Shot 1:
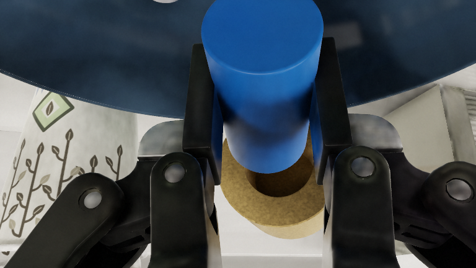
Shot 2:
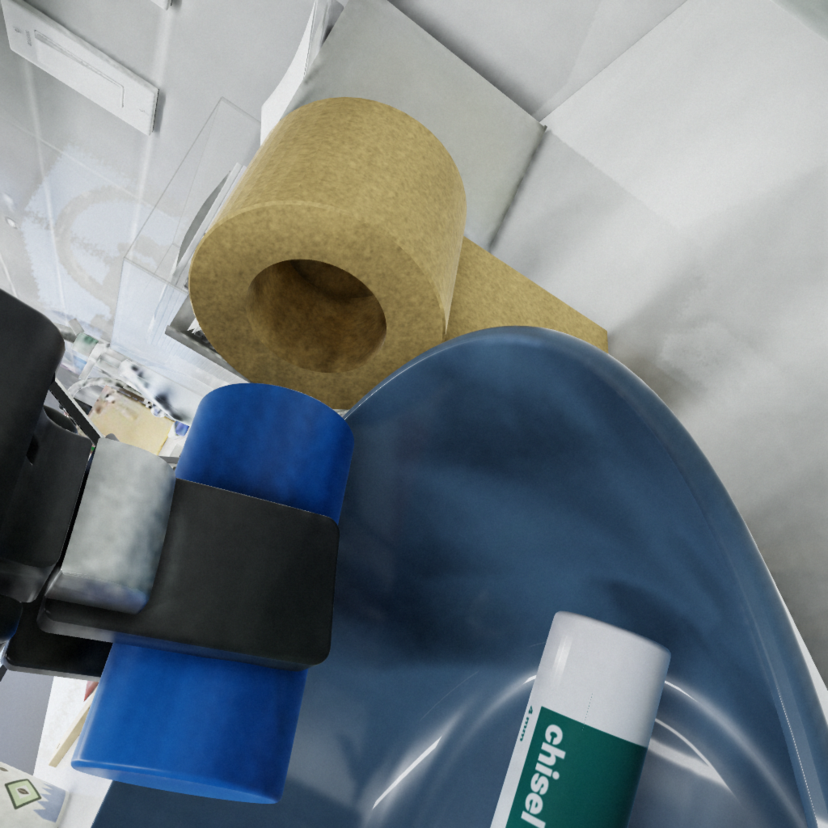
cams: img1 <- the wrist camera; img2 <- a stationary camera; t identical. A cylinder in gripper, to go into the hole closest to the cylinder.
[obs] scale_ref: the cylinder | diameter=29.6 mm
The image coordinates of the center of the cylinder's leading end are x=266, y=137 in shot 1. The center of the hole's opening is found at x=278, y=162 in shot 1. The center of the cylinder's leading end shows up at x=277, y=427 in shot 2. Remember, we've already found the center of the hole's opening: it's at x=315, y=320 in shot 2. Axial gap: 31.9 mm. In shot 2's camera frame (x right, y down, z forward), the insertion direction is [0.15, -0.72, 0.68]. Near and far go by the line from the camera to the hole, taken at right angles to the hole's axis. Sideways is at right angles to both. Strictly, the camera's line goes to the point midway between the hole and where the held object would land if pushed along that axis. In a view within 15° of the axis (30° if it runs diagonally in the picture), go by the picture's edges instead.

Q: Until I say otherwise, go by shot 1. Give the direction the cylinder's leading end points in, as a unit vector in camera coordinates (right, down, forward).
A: [0.09, 0.46, 0.88]

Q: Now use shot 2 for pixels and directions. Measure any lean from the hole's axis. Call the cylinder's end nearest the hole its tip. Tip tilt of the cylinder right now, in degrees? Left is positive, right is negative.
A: +4°

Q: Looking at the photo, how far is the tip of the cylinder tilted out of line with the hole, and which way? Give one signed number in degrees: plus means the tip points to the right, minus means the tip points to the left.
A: -4°

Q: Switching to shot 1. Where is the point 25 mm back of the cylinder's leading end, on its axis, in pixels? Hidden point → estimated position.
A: x=265, y=102

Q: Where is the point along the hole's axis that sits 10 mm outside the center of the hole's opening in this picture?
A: x=275, y=156

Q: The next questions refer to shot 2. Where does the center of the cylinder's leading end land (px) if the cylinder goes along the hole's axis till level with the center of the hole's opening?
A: x=317, y=320

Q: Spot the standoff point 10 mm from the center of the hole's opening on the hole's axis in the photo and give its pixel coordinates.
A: x=304, y=350

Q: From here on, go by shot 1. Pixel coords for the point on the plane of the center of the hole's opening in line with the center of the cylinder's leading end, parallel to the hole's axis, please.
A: x=277, y=161

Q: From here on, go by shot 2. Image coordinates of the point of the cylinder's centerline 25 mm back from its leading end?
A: x=242, y=552

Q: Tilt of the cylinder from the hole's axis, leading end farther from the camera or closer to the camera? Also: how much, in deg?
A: 9° closer
